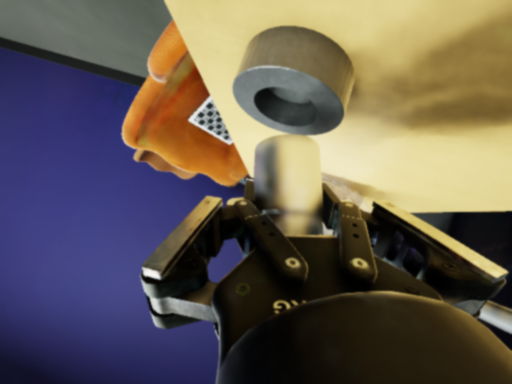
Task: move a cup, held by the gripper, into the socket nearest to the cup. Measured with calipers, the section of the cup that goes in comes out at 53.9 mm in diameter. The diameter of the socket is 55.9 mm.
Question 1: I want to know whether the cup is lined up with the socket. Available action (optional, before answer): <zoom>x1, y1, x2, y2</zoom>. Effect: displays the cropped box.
<zoom>150, 40, 410, 300</zoom>
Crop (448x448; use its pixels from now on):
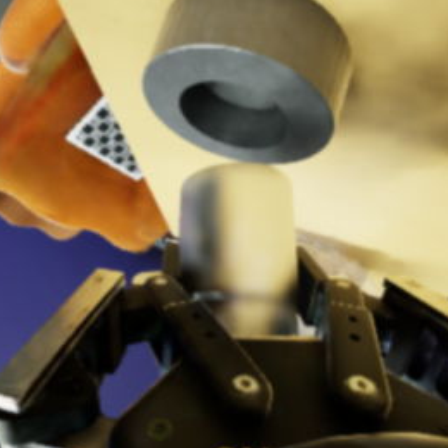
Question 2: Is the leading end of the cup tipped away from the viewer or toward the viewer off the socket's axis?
away
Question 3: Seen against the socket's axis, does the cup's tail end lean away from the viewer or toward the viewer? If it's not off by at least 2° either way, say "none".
toward
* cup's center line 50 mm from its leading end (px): (236, 284)
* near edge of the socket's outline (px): (241, 85)
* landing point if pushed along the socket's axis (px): (252, 127)
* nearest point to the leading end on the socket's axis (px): (214, 174)
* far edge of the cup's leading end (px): (228, 199)
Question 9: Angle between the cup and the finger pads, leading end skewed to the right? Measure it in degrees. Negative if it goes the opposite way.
0
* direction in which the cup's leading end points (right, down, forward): [0.01, -0.99, 0.16]
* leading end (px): (235, 182)
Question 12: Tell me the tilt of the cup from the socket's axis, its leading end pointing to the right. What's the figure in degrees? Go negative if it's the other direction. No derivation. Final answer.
-18
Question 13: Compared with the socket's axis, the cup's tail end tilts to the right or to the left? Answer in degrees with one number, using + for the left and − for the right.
-18
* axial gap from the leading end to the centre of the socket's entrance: 29 mm
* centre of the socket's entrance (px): (232, 119)
